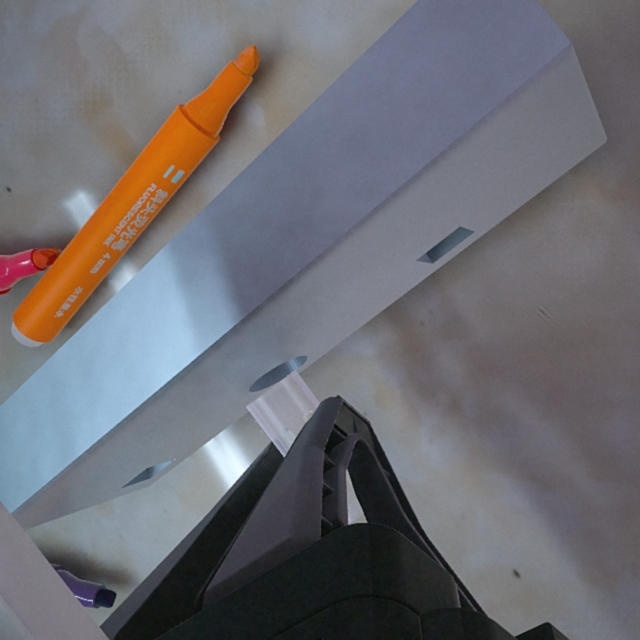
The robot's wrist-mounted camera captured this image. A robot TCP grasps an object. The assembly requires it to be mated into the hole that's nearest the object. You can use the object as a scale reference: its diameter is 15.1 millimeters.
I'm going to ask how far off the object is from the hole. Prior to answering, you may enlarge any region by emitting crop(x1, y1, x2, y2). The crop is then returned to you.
crop(150, 310, 440, 600)
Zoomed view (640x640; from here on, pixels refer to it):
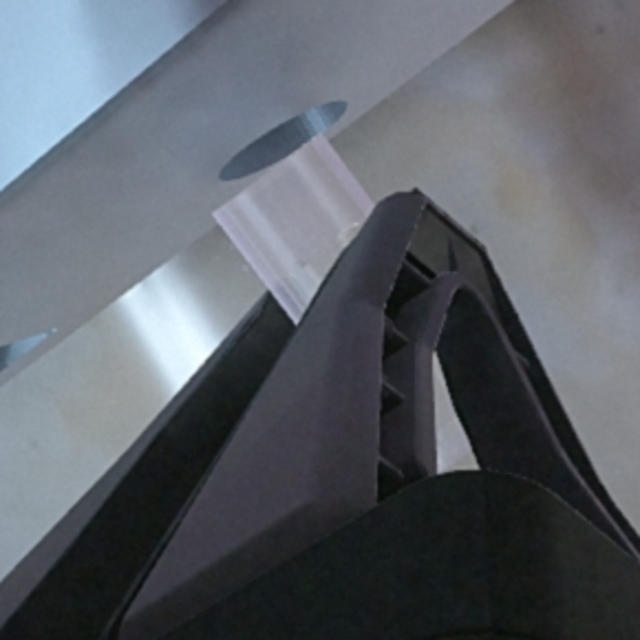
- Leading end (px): (266, 172)
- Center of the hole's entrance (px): (283, 141)
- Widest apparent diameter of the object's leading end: 136 px
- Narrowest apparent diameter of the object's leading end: 2 px
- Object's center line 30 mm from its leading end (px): (427, 390)
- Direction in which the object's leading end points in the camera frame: [-0.60, -0.80, 0.03]
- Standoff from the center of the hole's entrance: 2.4 mm
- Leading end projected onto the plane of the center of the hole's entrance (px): (256, 154)
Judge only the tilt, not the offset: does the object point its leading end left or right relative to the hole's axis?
Left
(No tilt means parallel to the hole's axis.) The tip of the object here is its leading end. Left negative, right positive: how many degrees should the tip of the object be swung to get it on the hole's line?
6°
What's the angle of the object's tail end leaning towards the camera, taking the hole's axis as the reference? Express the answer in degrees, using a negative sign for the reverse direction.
-12
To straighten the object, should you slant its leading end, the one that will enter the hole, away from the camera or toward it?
away
